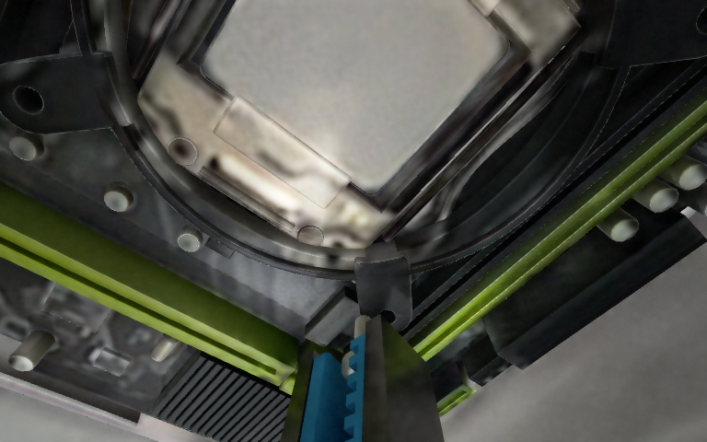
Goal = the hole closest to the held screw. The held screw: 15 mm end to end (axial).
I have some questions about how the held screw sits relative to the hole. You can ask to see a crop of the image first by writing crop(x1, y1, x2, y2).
crop(310, 260, 430, 380)
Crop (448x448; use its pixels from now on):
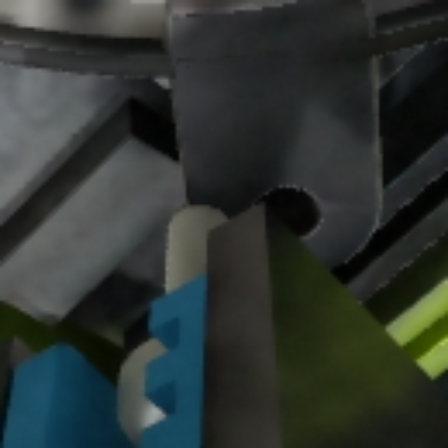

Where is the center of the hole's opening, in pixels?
(285, 215)

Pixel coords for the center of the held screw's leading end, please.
(200, 225)

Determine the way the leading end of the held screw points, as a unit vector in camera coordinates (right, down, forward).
[0.04, -0.49, 0.87]

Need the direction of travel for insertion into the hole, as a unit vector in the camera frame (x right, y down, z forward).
[-0.04, -0.49, 0.87]

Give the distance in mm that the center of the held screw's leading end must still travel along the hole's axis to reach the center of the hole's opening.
0.5 mm

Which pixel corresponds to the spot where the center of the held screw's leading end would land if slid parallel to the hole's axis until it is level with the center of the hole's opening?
(200, 219)

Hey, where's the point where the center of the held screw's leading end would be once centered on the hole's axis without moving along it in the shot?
(286, 221)
